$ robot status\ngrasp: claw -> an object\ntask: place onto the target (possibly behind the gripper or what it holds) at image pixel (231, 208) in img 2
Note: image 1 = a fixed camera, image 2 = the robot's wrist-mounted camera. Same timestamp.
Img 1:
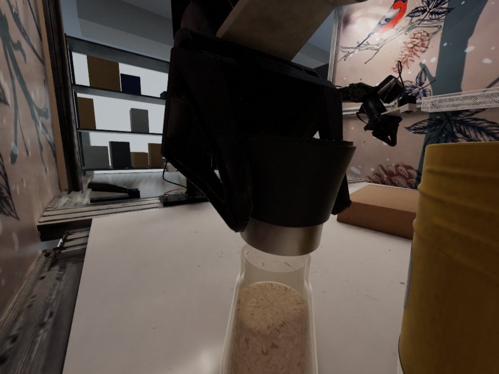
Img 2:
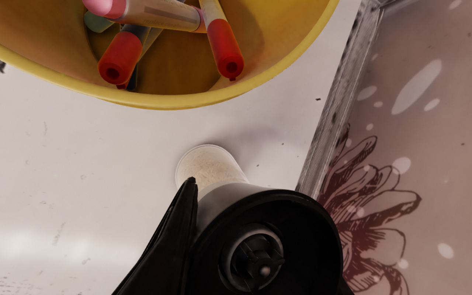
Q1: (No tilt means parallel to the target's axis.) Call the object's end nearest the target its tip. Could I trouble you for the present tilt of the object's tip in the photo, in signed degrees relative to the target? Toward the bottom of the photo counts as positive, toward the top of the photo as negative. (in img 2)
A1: +4°
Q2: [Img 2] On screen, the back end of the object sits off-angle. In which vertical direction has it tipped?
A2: Up
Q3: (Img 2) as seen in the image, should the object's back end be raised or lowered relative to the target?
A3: it should be lowered.
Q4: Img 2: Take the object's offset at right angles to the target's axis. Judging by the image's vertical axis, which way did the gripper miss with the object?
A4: Down
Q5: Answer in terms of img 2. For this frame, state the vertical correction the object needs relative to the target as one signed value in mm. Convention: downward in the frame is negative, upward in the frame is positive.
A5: +2 mm
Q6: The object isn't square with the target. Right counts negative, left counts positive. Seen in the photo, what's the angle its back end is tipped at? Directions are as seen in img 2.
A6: -2°
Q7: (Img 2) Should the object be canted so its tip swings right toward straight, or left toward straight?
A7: Right
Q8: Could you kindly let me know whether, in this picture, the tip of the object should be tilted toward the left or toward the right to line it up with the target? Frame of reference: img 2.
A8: The tip should be tilted toward the right.
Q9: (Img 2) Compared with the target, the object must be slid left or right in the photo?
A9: Right
